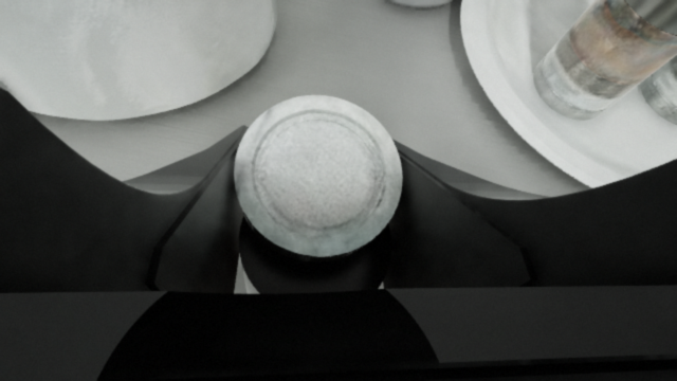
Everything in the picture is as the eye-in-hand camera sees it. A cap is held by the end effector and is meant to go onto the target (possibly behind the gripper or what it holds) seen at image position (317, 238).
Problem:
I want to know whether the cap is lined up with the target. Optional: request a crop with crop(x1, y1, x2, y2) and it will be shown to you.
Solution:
crop(100, 21, 460, 381)
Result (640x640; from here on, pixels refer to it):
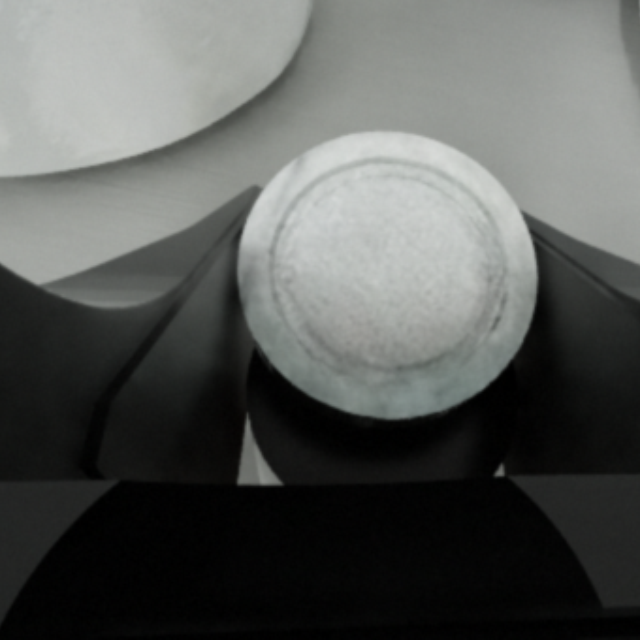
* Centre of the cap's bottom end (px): [383, 292]
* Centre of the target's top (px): [386, 386]
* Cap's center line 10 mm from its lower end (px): [389, 273]
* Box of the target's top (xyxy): [246, 265, 518, 528]
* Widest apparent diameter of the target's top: 276 px
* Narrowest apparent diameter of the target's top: 260 px
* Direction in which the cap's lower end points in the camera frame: [-0.14, 0.25, 0.96]
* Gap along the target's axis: 4 mm
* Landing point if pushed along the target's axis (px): [380, 302]
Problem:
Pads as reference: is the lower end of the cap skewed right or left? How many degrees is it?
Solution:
0°
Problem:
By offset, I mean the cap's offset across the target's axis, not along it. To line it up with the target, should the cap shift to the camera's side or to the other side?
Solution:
the camera's side
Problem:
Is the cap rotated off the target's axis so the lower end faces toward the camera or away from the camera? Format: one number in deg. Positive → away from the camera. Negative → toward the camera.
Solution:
10
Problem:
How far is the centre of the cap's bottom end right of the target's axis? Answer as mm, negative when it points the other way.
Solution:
-5
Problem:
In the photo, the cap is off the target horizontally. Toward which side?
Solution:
The left side
